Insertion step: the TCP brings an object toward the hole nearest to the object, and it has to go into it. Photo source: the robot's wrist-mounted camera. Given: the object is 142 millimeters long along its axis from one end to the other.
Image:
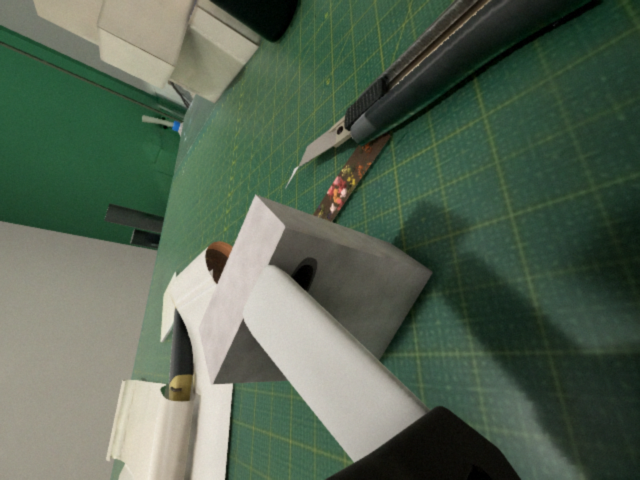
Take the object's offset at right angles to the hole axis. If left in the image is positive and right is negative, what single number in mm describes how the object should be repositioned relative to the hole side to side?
-9.3 mm
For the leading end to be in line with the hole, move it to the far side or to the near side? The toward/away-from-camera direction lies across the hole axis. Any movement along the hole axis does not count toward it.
Far side
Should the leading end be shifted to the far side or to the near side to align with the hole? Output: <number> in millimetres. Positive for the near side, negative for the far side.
-13.3
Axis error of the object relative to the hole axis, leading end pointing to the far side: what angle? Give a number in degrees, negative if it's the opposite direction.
-20
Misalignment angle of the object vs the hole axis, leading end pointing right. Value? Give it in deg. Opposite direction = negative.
-11
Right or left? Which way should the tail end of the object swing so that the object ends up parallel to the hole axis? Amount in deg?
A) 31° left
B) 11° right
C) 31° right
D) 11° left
D
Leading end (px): (253, 288)
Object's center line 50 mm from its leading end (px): (375, 421)
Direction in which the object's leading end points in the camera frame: [-0.68, -0.55, 0.48]
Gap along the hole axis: 0.8 mm
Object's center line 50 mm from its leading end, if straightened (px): (331, 436)
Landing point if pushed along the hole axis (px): (253, 286)
